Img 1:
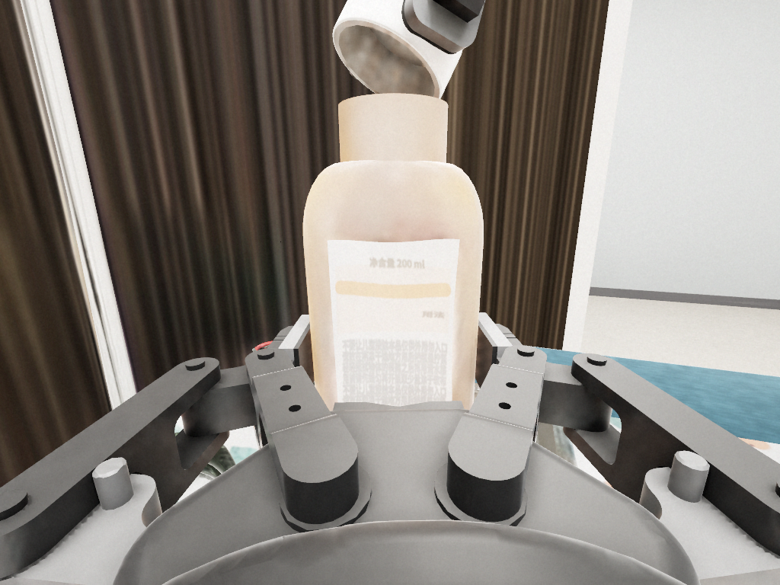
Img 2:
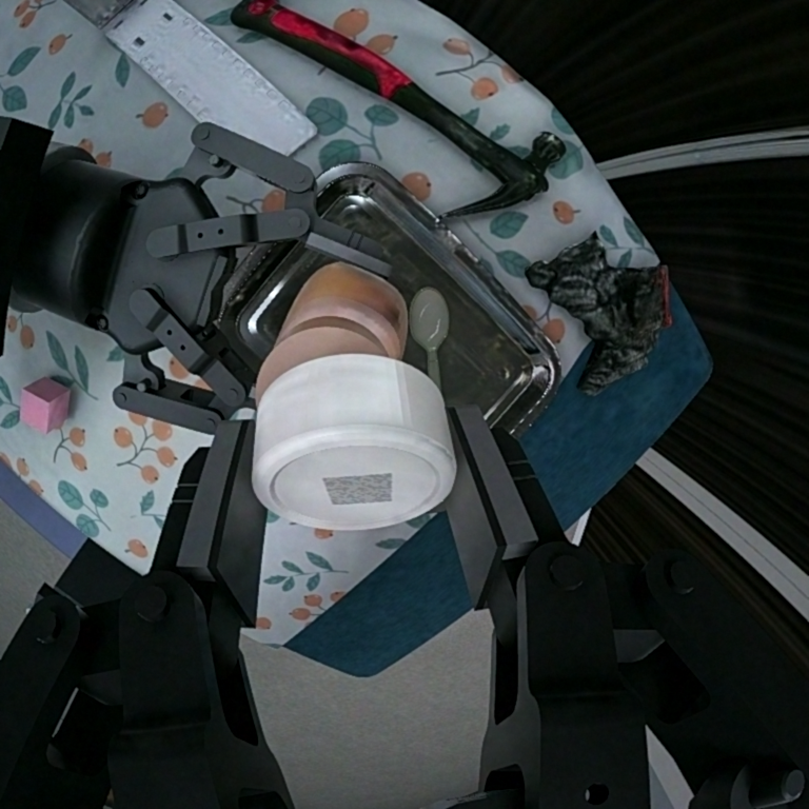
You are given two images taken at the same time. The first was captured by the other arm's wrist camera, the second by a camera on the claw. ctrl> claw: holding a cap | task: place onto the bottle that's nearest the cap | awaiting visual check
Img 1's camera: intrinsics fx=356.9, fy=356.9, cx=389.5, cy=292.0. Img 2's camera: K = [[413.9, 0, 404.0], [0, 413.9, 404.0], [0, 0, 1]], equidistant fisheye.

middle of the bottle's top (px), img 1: [392, 107]
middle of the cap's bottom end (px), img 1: [386, 70]
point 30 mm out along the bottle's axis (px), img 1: [392, 2]
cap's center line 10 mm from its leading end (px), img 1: [399, 43]
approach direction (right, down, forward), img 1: [0.01, 0.96, 0.27]
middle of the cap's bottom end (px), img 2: [351, 420]
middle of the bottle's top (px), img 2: [327, 400]
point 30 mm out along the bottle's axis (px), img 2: [321, 456]
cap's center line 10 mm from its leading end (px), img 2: [353, 459]
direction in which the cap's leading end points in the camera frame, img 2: [-0.12, -0.77, 0.63]
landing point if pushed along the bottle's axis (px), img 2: [350, 401]
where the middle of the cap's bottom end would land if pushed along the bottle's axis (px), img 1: [387, 111]

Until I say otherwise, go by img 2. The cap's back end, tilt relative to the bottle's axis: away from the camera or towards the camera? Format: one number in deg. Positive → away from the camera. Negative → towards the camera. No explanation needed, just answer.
30

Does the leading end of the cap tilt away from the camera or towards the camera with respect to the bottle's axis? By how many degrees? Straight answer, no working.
30 degrees towards

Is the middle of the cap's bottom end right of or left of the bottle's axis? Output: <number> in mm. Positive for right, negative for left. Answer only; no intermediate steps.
5.8

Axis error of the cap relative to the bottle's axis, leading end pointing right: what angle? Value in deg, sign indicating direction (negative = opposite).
-3

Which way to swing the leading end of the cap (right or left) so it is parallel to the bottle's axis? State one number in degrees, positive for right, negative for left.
3

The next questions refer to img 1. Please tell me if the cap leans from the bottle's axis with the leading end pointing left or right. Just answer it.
left
